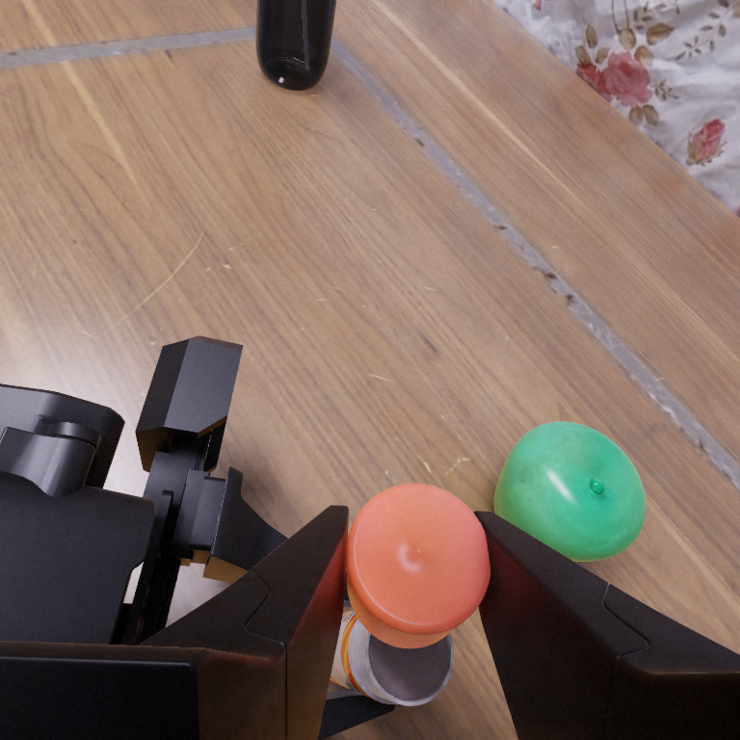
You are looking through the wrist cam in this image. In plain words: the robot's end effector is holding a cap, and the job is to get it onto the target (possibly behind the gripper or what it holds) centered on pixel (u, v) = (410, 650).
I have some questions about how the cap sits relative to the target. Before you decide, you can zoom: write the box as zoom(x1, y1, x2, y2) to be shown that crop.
zoom(240, 400, 580, 740)
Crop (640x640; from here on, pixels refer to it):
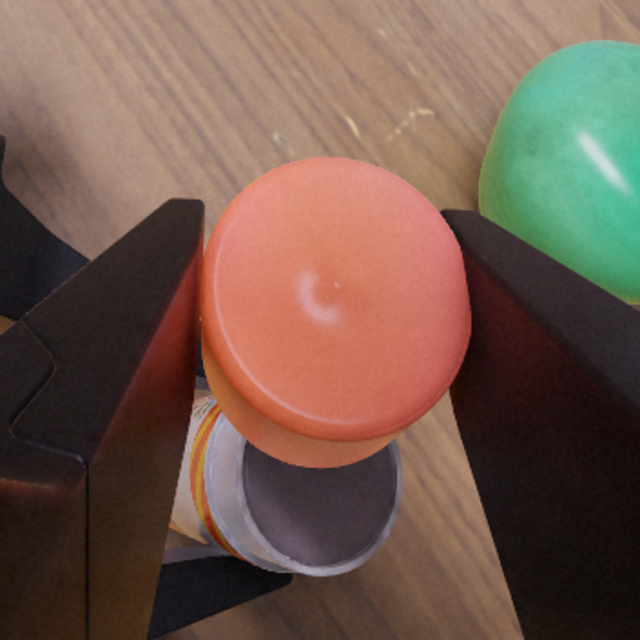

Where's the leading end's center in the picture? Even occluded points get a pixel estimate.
(315, 337)

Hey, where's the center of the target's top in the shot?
(320, 470)

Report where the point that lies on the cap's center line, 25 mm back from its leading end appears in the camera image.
(337, 284)

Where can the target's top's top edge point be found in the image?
(306, 374)

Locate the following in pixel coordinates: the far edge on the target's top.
(402, 457)

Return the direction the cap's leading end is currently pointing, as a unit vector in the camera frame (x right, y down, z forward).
[-0.02, 0.56, 0.83]

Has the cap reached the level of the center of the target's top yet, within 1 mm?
No

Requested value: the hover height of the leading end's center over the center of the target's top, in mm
28 mm

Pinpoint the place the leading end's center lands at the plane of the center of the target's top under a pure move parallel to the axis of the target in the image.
(259, 358)

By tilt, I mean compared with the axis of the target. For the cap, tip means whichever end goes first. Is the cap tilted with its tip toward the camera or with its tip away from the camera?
It's tilted 11° with its tip away from the camera.

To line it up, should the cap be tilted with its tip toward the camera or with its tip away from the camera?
Tilt it 11° with its tip toward the camera.

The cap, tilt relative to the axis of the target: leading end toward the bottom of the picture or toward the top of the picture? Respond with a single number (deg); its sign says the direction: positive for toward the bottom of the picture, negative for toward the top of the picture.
+6

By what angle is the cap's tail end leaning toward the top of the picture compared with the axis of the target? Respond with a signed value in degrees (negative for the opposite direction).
+6

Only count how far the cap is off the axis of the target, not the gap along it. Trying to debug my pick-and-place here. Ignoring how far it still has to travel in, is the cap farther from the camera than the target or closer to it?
Closer

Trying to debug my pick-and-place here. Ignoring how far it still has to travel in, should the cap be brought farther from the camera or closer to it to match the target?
Farther

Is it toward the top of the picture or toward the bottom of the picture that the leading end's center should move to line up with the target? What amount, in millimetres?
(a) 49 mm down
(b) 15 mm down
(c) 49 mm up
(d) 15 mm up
b
